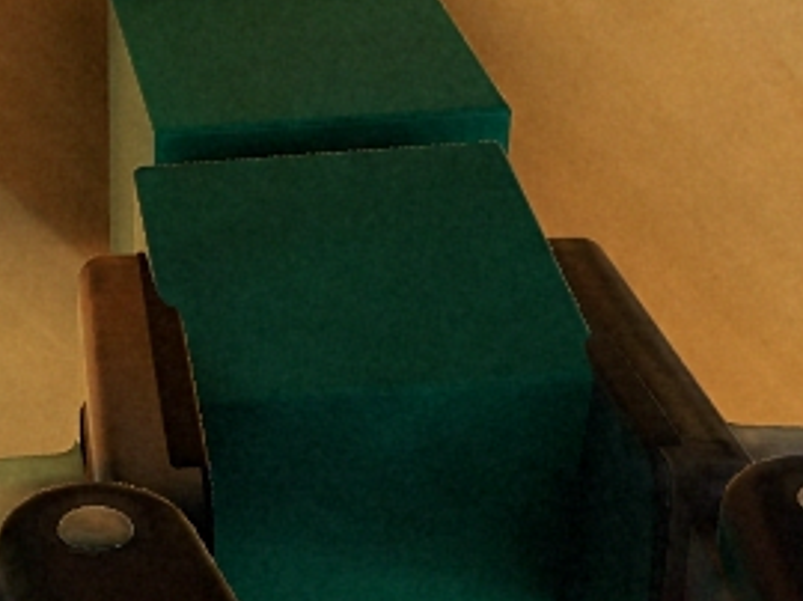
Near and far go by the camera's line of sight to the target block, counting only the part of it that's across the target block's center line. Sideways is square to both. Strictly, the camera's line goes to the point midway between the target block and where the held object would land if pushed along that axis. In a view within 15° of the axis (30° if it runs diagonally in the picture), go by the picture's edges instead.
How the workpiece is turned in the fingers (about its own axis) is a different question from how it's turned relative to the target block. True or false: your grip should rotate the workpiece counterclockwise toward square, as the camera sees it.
False

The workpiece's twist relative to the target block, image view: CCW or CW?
CCW

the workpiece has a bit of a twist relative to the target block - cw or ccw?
ccw

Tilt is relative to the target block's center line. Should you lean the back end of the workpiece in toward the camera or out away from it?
toward

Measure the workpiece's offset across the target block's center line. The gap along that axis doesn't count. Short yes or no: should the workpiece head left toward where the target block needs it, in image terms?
No

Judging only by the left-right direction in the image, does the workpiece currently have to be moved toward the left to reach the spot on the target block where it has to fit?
No

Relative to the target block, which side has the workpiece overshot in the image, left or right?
Left

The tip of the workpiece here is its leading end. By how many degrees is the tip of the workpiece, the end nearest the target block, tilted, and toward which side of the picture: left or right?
3° to the right
